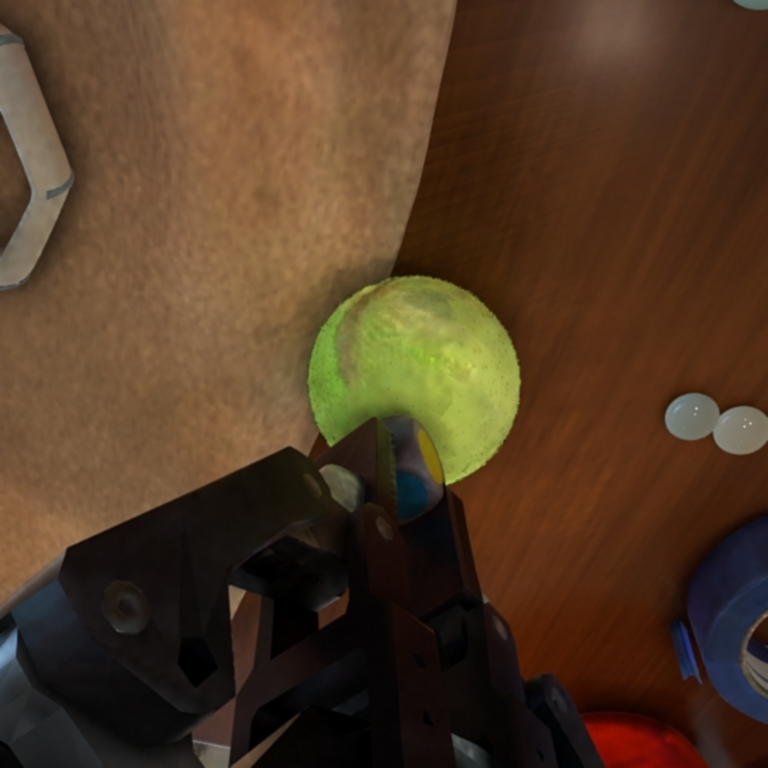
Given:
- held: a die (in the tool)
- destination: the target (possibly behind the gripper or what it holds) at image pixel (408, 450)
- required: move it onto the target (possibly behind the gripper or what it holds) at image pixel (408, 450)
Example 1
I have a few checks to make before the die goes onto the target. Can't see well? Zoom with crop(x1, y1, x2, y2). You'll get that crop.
crop(310, 360, 470, 520)
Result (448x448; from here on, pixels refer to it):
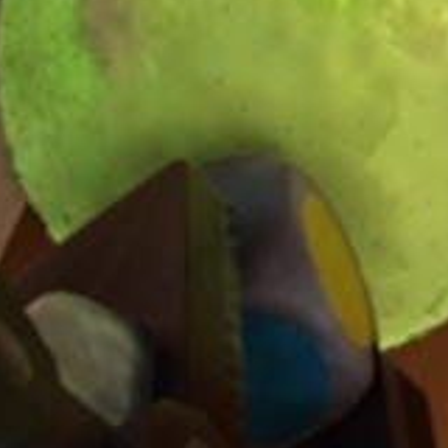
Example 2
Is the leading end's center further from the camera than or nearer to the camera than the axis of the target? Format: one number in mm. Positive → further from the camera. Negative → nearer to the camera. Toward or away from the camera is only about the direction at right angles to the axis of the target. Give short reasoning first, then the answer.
Leading end at [244, 238], target at [274, 252]
Gap along the axis ≈ 1.1 mm
Pushed straight on, it lands at [245, 231]
Its miss has a component of 18.3 px nearer to the camera
Scale that way ≈ 8.18 px/mm
Offset = 18.3 / 8.18 = 2.2 mm
Answer: -2.2
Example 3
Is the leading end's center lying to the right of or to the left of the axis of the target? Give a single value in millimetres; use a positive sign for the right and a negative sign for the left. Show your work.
Leading end at [244, 238], target at [274, 252]
Gap along the axis ≈ 1.1 mm
Pushed straight on, it lands at [245, 231]
Its miss has a component of 30.8 px to the left
Scale that way ≈ 10.48 px/mm
Offset = 30.8 / 10.48 = 2.9 mm
Answer: -2.9
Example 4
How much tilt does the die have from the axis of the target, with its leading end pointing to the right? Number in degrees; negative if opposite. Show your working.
Leading end at [244, 238]
10 mm back along its center line: [241, 307]
If it were straight, that would be at [239, 308]
The difference has a component of 1.4 px to the right
At about 11.06 px/mm, that's 1.4 / 11.06 = 0.1 mm
Its tail end leans asin(0.1 / 10) = 1° that way, so its leading end points to the left
Answer: -1
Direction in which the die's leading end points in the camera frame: [0.05, -0.54, 0.84]
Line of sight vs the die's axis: 38 degrees
